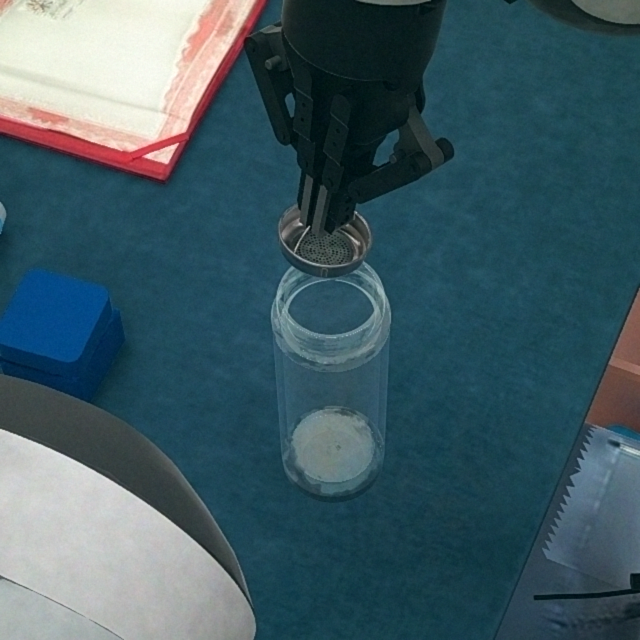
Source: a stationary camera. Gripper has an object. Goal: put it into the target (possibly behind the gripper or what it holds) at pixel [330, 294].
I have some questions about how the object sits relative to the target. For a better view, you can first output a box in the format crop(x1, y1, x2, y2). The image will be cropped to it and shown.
crop(240, 140, 460, 360)
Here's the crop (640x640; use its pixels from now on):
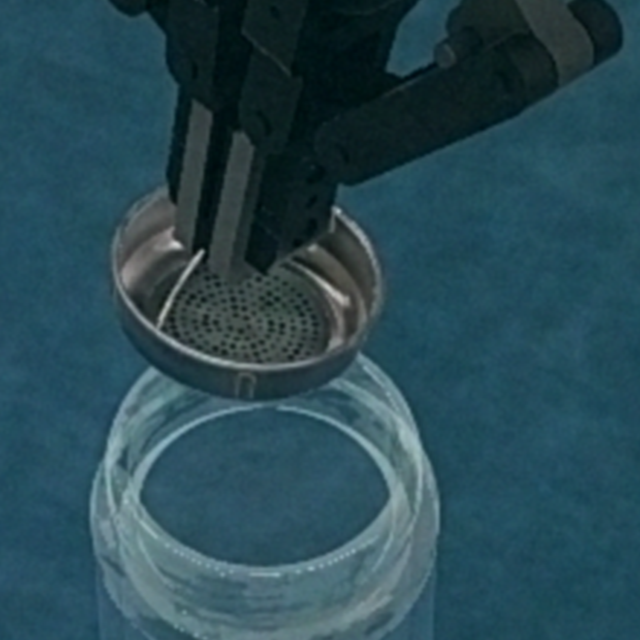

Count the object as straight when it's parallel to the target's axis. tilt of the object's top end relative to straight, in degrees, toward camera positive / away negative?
-8°

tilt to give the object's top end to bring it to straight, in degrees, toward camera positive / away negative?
+8°

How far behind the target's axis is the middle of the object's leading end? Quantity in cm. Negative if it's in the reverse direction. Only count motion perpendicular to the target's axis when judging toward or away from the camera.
1.79

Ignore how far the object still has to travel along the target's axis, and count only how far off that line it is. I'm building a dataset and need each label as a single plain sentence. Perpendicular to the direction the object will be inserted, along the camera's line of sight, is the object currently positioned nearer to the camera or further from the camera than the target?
It is positioned further from the camera.

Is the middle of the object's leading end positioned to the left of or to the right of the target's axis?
left

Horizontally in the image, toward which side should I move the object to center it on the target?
The right.

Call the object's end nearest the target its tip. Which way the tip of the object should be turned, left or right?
It should be turned to the right.

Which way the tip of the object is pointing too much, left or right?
It points too much to the left.

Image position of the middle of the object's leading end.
[237, 324]

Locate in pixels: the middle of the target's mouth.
[263, 449]

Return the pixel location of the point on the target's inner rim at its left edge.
[125, 450]

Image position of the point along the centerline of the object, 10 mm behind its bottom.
[244, 287]

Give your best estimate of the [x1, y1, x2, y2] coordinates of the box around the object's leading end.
[123, 243, 351, 407]

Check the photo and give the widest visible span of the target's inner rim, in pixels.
275 px

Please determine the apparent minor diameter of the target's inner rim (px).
226 px

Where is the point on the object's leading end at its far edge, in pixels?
[234, 243]

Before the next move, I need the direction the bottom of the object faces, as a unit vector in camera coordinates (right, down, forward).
[-0.13, 0.66, 0.74]

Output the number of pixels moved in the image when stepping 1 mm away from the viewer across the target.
4.4

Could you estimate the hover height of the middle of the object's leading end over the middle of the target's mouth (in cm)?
1.57 cm

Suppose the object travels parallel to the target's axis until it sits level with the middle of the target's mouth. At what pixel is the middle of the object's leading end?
[238, 372]

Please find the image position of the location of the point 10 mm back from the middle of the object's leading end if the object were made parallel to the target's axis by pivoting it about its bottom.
[237, 292]

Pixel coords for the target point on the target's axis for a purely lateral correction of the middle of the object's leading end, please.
[263, 401]

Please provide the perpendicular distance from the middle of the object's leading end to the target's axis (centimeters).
1.85 cm
